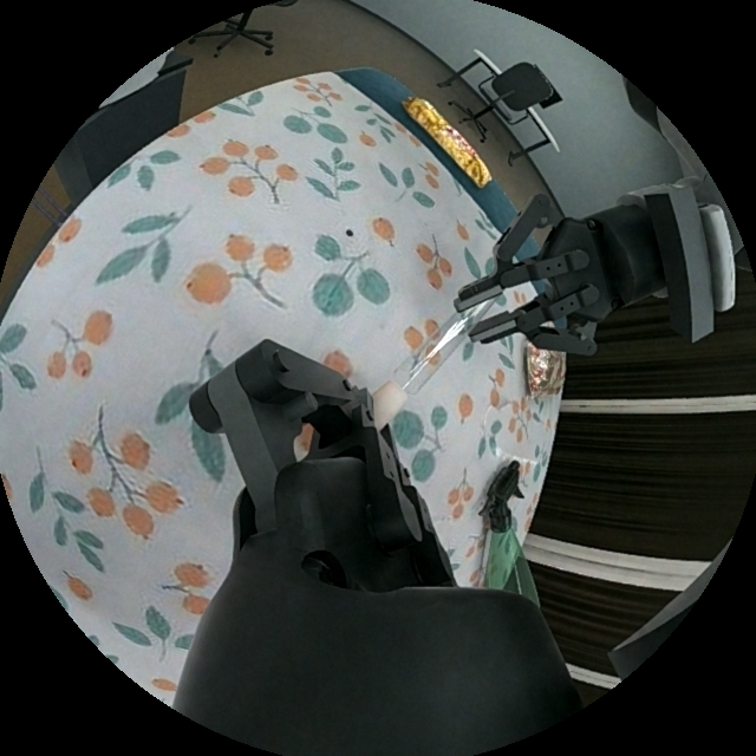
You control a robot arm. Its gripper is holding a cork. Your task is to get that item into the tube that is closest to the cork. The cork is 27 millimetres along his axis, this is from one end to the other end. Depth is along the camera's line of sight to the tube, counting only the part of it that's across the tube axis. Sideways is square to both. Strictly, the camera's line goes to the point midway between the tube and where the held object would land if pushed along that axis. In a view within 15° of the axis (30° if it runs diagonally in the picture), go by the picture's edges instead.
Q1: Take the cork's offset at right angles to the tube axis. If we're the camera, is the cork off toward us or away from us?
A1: away from us
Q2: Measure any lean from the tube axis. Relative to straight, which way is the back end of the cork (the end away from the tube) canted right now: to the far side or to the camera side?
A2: Far side
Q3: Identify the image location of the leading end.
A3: (398, 390)
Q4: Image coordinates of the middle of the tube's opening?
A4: (405, 381)
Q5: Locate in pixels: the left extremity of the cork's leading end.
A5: (388, 380)
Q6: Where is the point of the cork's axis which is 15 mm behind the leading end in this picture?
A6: (380, 407)
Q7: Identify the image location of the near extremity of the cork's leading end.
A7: (400, 386)
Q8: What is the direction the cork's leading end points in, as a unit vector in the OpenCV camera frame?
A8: [0.70, -0.66, 0.28]
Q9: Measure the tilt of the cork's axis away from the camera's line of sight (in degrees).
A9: 72 degrees
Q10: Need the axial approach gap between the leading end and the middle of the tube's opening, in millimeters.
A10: 6 mm
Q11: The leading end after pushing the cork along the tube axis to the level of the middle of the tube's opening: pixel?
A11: (403, 384)
